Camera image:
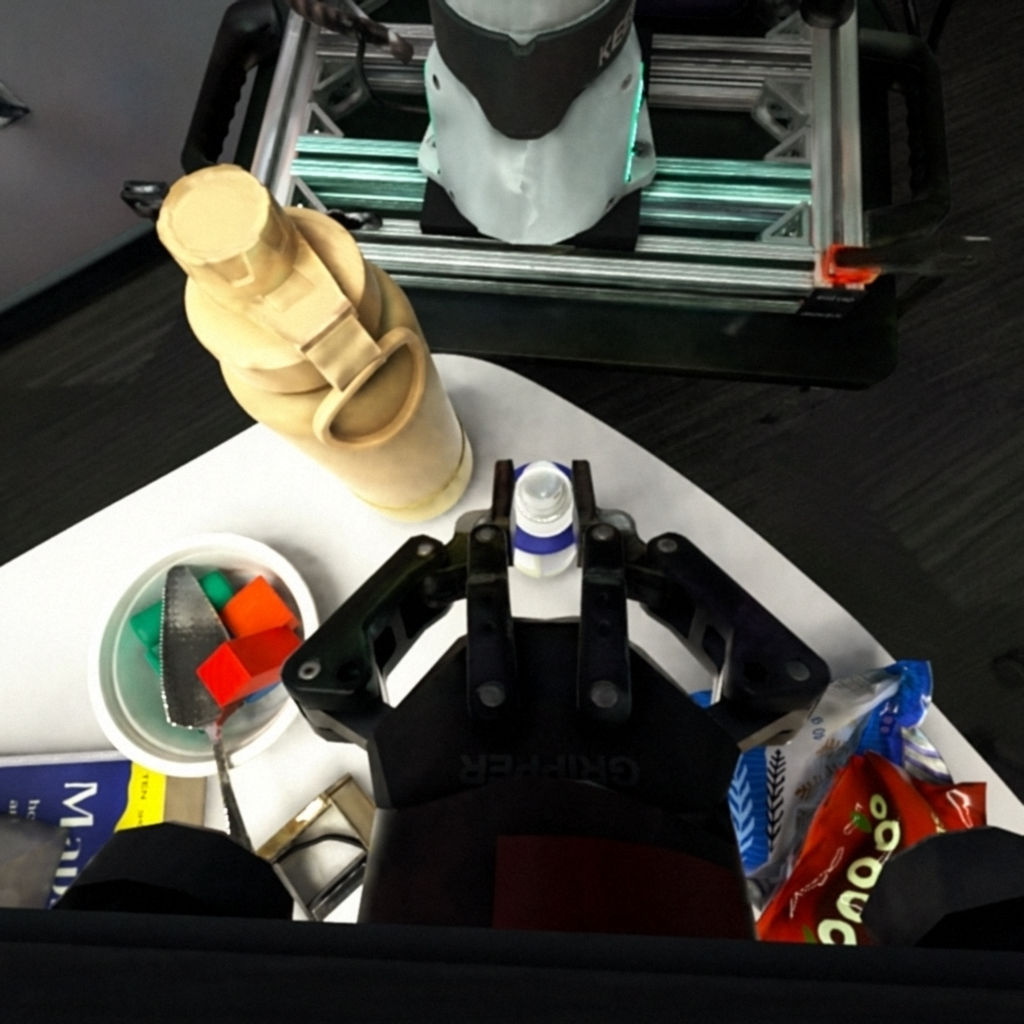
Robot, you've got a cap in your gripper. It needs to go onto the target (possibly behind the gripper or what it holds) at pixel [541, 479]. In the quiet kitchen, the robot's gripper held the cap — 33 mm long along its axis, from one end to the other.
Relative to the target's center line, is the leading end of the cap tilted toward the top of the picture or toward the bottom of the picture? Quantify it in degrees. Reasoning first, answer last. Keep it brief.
Leading end at (543, 503)
30 mm back along its center line: (543, 495)
If it were straight, that would be at (543, 484)
The difference has a component of 10.4 px toward the bottom of the picture
At about 2.71 px/mm, that's 10.4 / 2.71 = 3.8 mm
Its top leans asin(3.8 / 30) = 7° that way, so its leading end points toward the top of the picture
Final answer: 7° up

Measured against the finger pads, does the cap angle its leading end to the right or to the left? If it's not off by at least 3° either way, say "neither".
neither

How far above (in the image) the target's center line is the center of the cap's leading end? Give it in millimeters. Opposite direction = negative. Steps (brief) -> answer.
Leading end at (543, 503), target at (541, 479)
Gap along the axis ≈ 4.2 mm
Pushed straight on, it lands at (543, 505)
Its miss has a component of 26.5 px toward the bottom of the picture
Scale that way ≈ 2.29 px/mm
Offset = 26.5 / 2.29 = 11.6 mm
Final answer: -11.6

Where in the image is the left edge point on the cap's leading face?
(510, 504)

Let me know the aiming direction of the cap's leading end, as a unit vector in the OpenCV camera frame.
[0.06, 0.09, 0.99]

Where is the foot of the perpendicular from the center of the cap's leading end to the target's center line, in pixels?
(541, 476)
